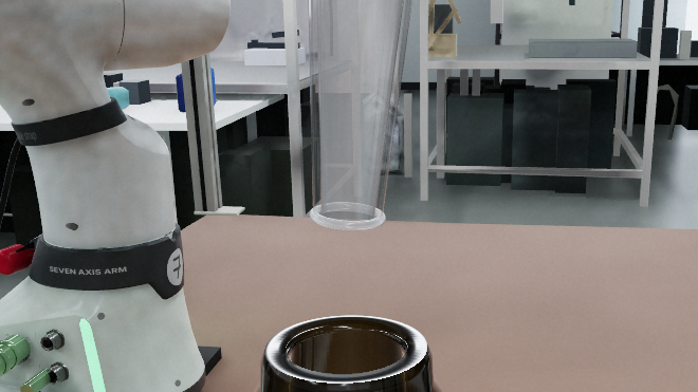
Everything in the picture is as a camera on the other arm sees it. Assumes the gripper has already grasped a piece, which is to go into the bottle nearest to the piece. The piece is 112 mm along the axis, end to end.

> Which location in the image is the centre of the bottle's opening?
(346, 346)
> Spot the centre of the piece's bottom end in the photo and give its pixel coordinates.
(347, 220)
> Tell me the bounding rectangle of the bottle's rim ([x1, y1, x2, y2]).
[287, 323, 405, 372]
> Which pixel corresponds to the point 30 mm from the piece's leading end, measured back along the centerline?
(358, 31)
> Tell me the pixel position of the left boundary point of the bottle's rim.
(287, 349)
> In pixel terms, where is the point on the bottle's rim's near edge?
(347, 373)
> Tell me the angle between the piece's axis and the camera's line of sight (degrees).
73.1°
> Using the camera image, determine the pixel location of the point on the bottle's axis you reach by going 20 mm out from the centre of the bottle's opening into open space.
(343, 234)
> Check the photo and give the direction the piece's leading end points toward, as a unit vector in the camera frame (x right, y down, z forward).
[-0.07, 0.95, 0.30]
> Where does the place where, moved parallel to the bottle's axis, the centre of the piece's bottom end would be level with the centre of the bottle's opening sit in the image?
(351, 346)
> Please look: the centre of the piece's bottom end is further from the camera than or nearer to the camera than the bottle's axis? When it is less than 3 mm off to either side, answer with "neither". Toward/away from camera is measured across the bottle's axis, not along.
neither
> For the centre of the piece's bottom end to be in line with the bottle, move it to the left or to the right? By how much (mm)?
Left, 0.7 mm
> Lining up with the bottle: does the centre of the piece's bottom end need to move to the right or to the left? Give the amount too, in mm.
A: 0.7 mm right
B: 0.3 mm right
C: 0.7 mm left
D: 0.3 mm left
C
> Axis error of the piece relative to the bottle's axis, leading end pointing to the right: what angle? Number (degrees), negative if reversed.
-4.7
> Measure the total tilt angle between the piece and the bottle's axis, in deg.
4.9°
